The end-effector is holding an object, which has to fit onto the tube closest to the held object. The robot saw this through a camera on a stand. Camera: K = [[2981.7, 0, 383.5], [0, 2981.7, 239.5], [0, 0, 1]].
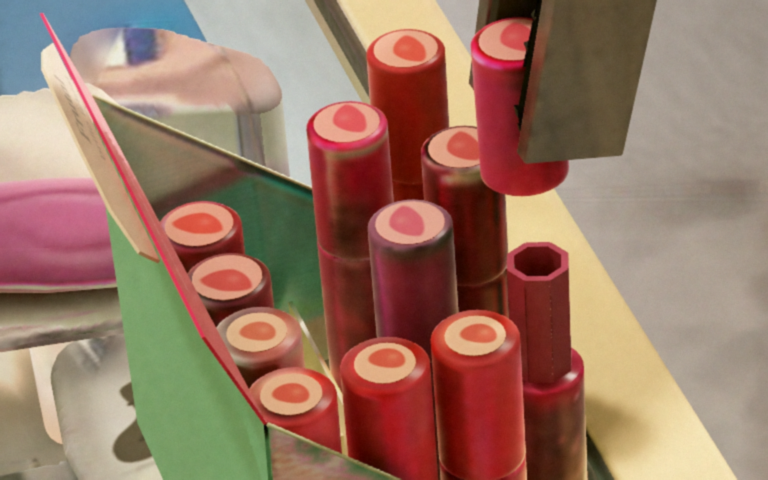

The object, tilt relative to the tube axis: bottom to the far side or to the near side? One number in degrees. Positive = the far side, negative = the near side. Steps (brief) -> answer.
If it were straight, the object would be seen about 53° from end-on
It's seen about 54° from end-on
Its rear end leans 54 - 53 = 1° to the far side, so its bottom points to the near side
Answer: -1
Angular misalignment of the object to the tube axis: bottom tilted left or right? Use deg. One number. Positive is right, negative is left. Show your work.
Bottom at (524,171)
30 mm back along its center line: (515,40)
If it were straight, that would be at (519,42)
The difference has a component of 3.0 px left
At about 5.41 px/mm, that's 3.0 / 5.41 = 0.6 mm
Its rear end leans asin(0.6 / 30) = 1° that way, so its bottom points right
Answer: 1
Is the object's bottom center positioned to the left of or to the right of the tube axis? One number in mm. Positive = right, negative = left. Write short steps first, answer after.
Bottom at (524,171), tube at (537,260)
Gap along the axis ≈ 22.9 mm
Pushed straight on, it lands at (528,264)
Its miss has a component of 8.7 px left
Scale that way ≈ 5.11 px/mm
Offset = 8.7 / 5.11 = 1.7 mm
Answer: -1.7
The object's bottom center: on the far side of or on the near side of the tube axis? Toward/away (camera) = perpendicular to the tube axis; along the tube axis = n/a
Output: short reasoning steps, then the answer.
Bottom at (524,171), tube at (537,260)
Gap along the axis ≈ 22.9 mm
Pushed straight on, it lands at (528,264)
Its miss has a component of 3.6 px to the near side
Scale that way ≈ 3.2 px/mm
Offset = 3.6 / 3.2 = 1.1 mm
Answer: near side
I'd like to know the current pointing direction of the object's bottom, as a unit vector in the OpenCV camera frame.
[0.08, 0.80, 0.60]
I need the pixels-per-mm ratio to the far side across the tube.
3.2
